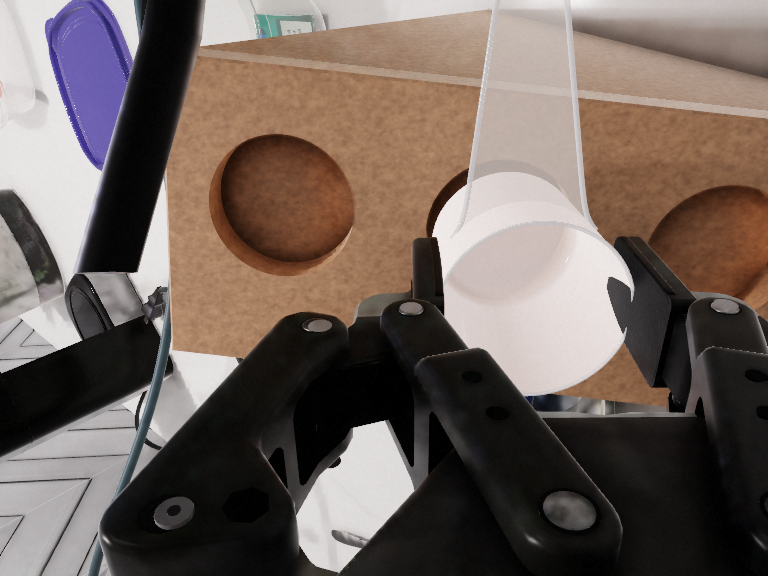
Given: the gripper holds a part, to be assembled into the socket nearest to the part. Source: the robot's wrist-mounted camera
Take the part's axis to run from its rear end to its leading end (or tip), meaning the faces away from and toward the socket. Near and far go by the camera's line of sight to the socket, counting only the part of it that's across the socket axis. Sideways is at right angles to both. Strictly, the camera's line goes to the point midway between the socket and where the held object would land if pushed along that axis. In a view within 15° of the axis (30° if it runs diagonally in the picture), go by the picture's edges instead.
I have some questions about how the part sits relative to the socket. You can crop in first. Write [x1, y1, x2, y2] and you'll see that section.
[390, 120, 640, 370]
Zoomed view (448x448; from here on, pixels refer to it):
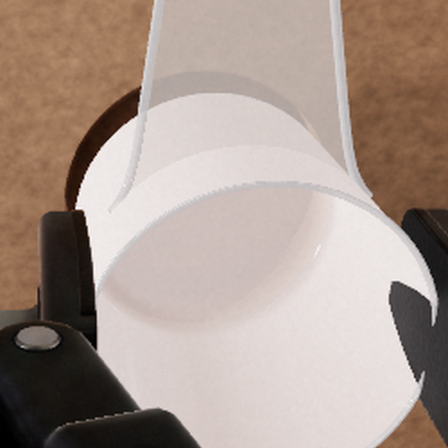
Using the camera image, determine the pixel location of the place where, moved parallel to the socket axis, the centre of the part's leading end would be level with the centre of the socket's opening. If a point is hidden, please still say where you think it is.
(198,202)
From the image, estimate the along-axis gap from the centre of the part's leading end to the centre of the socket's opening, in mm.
6 mm
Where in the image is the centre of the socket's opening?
(196,202)
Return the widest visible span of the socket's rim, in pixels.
269 px
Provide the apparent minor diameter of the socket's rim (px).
247 px
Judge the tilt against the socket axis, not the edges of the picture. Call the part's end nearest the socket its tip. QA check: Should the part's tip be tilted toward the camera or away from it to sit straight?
The tip should be tilted 4° away from the camera.
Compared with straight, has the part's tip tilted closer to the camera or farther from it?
Closer to the camera.
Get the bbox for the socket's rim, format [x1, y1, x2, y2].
[64, 71, 330, 321]
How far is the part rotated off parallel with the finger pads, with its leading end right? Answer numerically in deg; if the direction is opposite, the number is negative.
-1
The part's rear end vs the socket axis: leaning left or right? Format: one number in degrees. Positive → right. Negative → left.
+1
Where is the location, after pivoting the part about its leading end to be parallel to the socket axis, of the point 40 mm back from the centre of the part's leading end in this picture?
(235,306)
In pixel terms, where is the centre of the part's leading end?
(202,213)
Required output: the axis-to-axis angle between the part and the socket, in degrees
4 deg
